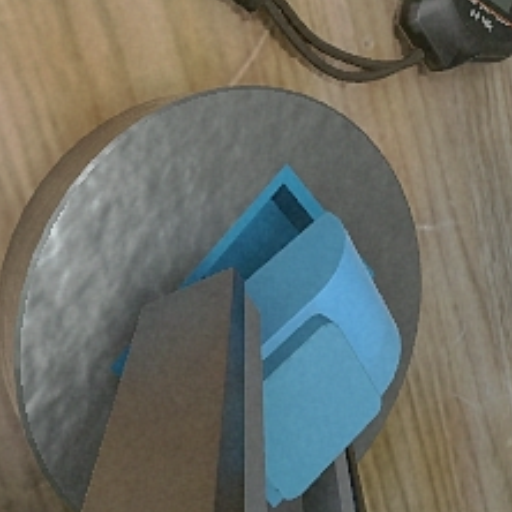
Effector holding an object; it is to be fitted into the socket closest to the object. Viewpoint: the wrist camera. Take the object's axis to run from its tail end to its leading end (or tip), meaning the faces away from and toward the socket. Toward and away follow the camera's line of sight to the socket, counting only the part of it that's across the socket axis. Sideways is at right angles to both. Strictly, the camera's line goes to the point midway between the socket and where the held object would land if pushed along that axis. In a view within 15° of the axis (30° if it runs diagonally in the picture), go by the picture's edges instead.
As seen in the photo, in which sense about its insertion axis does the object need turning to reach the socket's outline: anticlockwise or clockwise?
anticlockwise

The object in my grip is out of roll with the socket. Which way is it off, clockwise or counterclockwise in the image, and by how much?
Clockwise, by 7°.

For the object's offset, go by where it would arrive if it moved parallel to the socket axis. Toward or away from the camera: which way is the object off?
Toward the camera

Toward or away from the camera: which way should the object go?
Away from the camera

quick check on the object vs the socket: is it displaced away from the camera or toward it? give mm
toward the camera, 1.1 mm

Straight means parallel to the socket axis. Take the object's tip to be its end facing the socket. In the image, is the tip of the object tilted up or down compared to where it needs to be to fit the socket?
up

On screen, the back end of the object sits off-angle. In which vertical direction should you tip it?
Up
